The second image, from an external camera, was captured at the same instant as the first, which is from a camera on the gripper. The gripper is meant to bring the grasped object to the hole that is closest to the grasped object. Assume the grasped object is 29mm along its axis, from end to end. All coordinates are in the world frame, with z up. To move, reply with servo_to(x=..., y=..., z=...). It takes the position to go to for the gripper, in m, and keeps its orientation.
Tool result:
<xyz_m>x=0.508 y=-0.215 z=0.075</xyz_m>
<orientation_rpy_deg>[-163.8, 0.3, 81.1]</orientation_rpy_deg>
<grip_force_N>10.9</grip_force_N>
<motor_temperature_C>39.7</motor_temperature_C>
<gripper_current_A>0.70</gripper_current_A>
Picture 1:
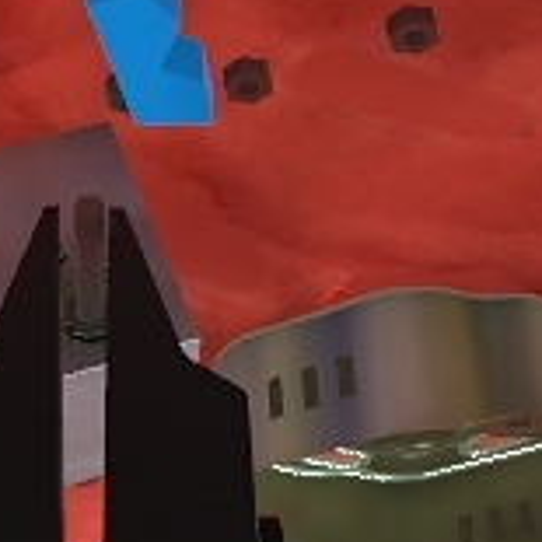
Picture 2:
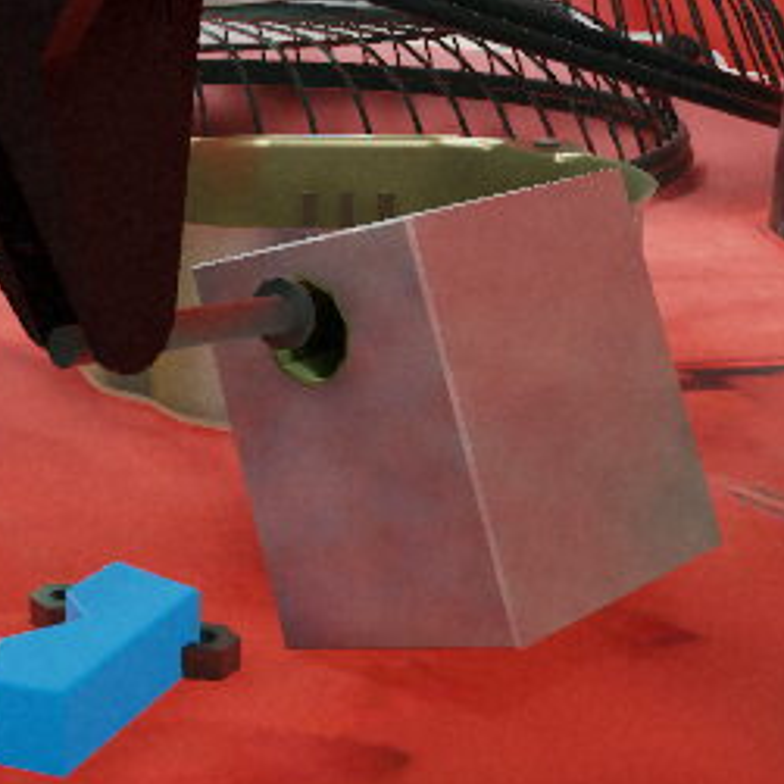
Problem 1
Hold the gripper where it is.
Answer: servo_to(x=0.508, y=-0.215, z=0.075)
